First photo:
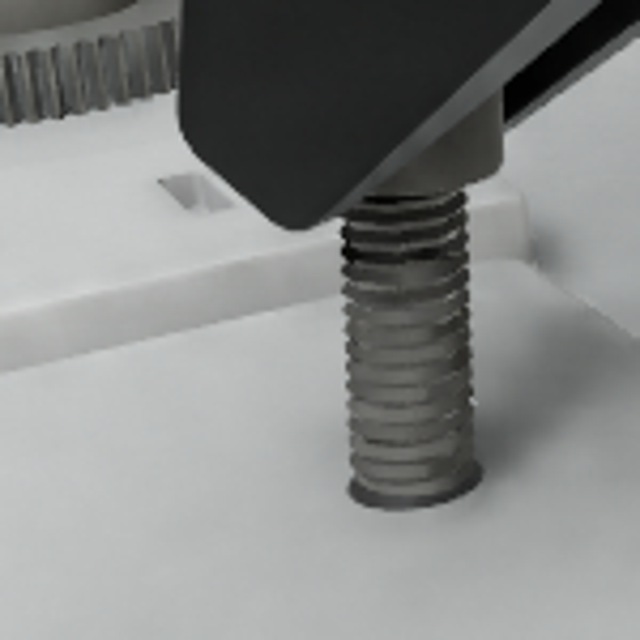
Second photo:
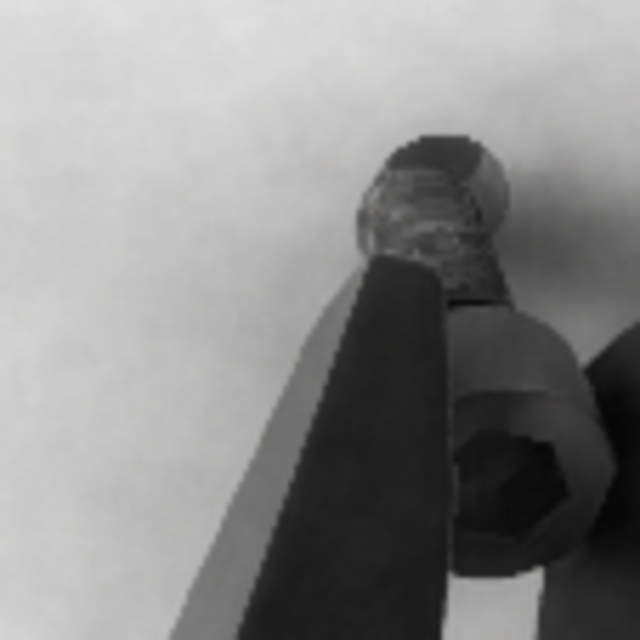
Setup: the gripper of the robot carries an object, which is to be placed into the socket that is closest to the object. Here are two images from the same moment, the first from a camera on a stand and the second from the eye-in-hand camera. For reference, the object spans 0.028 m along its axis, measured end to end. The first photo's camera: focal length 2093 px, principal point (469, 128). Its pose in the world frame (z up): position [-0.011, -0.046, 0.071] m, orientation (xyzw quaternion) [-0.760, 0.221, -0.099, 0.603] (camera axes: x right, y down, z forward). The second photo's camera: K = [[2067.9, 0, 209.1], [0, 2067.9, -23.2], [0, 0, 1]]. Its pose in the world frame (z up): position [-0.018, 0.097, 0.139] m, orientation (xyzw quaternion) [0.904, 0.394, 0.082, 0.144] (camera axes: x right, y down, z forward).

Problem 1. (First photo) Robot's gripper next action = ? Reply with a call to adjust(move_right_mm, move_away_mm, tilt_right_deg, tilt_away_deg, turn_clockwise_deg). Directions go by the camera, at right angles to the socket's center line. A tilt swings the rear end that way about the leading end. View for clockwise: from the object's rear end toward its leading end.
adjust(0.1, 2.0, -5, 0, 0)
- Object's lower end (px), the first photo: (412, 470)
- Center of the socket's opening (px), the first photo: (415, 478)
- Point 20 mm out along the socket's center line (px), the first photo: (376, 189)
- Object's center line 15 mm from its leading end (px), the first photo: (404, 248)
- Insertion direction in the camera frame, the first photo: [0.12, 0.96, 0.25]
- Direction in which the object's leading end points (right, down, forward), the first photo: [0.03, 0.97, 0.25]
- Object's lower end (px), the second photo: (415, 216)
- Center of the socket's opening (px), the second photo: (441, 198)
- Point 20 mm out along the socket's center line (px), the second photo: (491, 348)
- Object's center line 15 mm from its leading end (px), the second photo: (455, 346)
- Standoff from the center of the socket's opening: 2 mm
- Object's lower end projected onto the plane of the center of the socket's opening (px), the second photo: (412, 206)
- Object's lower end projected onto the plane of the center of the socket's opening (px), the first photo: (415, 491)
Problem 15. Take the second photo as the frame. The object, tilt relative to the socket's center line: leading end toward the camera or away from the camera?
Toward
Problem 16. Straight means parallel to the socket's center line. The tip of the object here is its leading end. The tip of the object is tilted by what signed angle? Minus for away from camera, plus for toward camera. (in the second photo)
+5°
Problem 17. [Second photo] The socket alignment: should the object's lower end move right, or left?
Right
